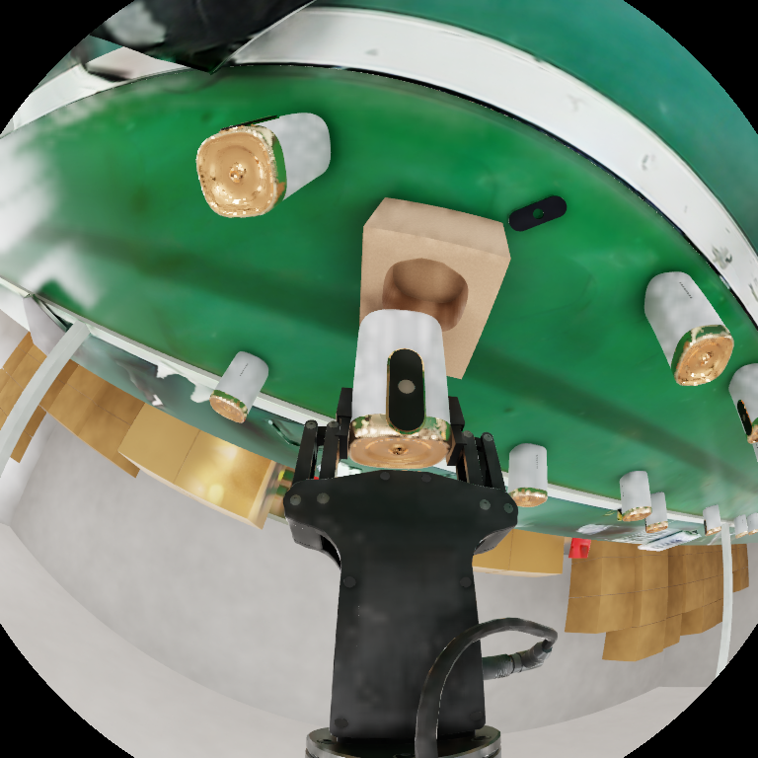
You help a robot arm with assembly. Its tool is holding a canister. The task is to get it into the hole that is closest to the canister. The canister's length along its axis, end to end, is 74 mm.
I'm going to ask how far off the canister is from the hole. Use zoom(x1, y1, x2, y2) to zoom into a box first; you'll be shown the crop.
zoom(250, 190, 590, 530)
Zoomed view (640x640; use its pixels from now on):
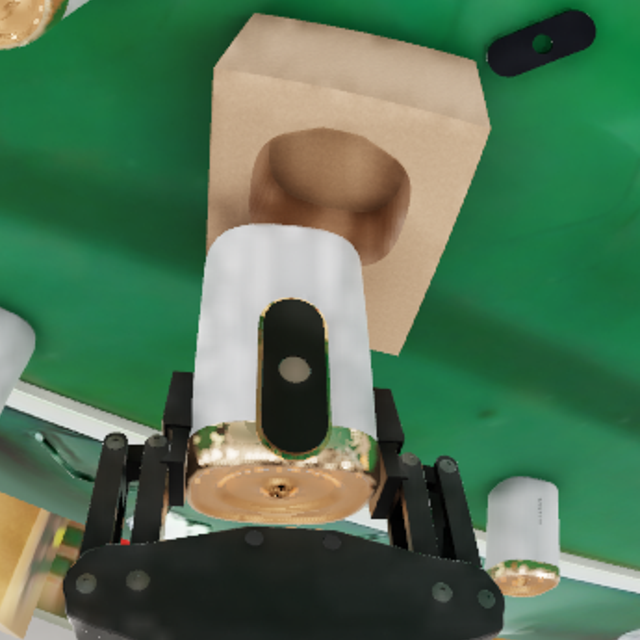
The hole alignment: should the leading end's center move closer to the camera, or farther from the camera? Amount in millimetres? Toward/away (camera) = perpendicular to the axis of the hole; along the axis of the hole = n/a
Closer, 18.1 mm
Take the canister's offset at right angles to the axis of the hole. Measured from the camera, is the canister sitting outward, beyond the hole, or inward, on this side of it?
Outward
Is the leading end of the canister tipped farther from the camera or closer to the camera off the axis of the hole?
Closer
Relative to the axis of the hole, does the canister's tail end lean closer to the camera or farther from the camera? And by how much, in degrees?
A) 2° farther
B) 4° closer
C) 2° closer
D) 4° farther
D
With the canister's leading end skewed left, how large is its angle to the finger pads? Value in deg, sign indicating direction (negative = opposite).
1
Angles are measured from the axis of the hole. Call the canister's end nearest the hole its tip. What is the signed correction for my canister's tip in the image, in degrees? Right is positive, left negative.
12°
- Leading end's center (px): (280, 276)
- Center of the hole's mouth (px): (327, 204)
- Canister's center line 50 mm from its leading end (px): (280, 415)
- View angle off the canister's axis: 50°
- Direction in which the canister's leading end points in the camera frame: [0.04, -0.84, 0.54]
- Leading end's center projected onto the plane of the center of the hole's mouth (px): (291, 237)
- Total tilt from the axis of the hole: 13°
